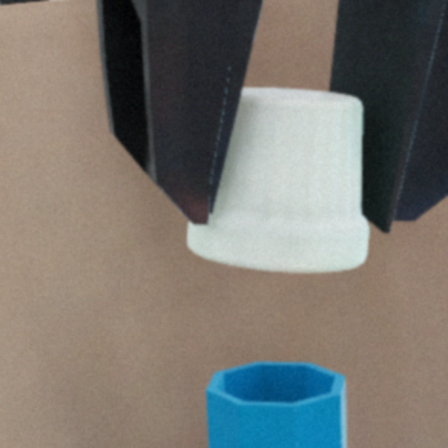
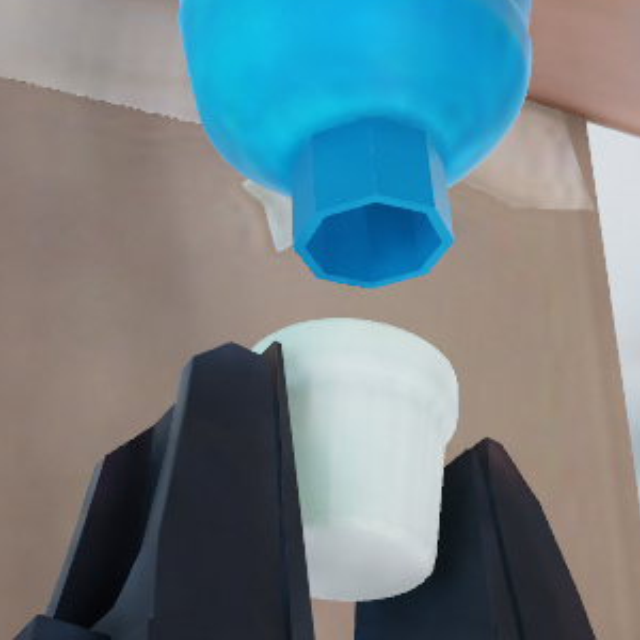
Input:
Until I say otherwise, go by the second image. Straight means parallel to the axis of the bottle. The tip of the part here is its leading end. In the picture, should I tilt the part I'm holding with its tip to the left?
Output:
Yes
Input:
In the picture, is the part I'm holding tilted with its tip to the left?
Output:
No
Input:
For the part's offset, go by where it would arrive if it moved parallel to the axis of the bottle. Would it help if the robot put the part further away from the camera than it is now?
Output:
No
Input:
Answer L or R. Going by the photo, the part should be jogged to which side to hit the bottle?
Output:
R
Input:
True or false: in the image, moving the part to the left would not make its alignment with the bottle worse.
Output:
False
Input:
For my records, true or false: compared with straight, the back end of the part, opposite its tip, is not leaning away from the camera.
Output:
True
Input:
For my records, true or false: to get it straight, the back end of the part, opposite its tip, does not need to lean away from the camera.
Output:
False
